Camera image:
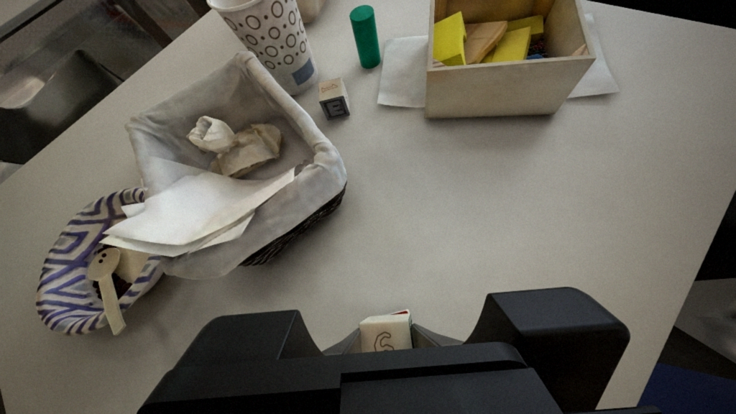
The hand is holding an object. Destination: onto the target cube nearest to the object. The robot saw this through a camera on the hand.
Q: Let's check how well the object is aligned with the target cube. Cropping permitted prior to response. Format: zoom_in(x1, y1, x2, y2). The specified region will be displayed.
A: zoom_in(340, 290, 440, 390)
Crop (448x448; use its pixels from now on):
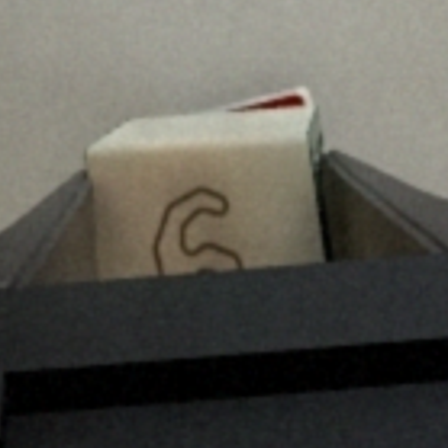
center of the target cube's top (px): (239, 211)
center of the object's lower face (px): (235, 214)
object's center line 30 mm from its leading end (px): (208, 267)
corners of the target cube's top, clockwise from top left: (129, 134), (302, 91), (358, 295), (172, 337)
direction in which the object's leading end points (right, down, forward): [0.21, 0.29, 0.93]
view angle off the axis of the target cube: 8.9°
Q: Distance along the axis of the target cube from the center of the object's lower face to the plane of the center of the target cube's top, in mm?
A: Unclear when looking along the axis: about 0 to 19 mm. A side view would settle it.
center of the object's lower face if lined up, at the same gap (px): (234, 218)
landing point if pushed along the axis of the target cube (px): (239, 207)
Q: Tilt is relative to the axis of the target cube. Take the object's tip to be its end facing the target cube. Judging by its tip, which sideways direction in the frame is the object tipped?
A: Right
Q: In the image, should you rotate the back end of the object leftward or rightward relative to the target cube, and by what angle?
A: Rightward, 1.7°
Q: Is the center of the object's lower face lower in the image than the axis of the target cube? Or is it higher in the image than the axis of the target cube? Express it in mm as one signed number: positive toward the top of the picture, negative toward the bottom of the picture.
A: 1
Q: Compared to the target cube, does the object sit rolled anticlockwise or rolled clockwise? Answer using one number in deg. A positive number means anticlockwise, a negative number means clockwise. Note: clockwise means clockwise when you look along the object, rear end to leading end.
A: -8.3
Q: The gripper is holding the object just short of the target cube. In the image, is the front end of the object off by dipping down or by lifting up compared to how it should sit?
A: up
